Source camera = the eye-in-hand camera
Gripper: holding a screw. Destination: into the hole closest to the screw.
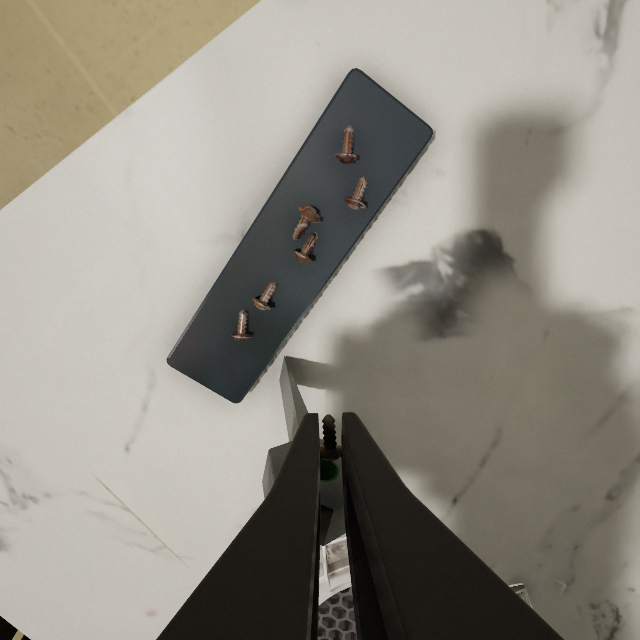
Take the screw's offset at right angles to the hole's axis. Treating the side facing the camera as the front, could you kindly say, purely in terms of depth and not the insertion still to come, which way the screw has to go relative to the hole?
Toward the back
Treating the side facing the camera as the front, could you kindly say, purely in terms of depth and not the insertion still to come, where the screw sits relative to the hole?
In front of it
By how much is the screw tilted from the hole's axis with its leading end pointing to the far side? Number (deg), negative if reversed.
-7
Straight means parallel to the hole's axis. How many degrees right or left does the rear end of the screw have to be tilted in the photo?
16° right.
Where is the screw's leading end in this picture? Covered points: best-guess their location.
(330, 457)
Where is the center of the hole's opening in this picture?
(320, 467)
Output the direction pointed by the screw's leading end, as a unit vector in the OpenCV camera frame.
[0.06, 0.98, 0.19]
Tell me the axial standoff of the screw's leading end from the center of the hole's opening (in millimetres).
10.5 mm
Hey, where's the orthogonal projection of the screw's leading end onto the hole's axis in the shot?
(328, 434)
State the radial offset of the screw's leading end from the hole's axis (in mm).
9.4 mm
